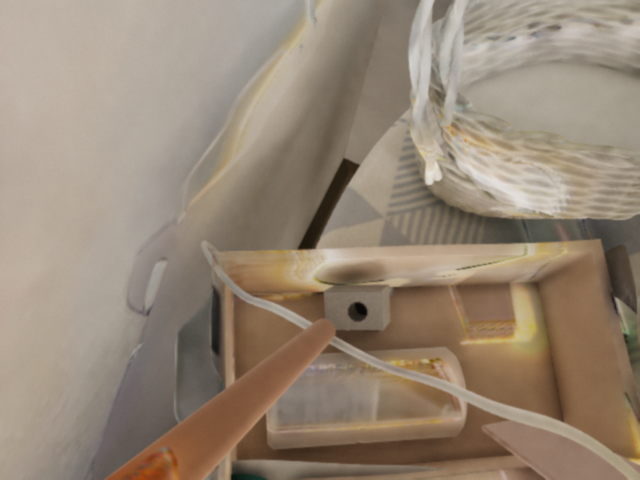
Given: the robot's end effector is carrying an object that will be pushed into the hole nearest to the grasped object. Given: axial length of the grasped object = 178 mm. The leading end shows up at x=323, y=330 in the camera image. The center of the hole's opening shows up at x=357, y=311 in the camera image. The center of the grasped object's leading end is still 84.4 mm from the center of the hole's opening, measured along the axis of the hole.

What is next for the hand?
Tilt the object's rear end 6° to the left and 4° toward the bottom of the picture, pivoting on its leading end. Shift the object 5.4 mm to the left and 8.9 mm toward the bottom of the picture. Then slide it straight in.
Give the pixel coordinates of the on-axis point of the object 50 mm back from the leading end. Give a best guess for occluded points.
x=293, y=358
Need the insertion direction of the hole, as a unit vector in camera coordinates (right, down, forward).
[0.28, -0.06, 0.96]
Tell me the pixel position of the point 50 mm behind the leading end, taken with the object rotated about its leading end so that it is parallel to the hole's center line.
x=277, y=368
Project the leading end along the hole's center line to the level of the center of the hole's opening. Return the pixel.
x=367, y=295
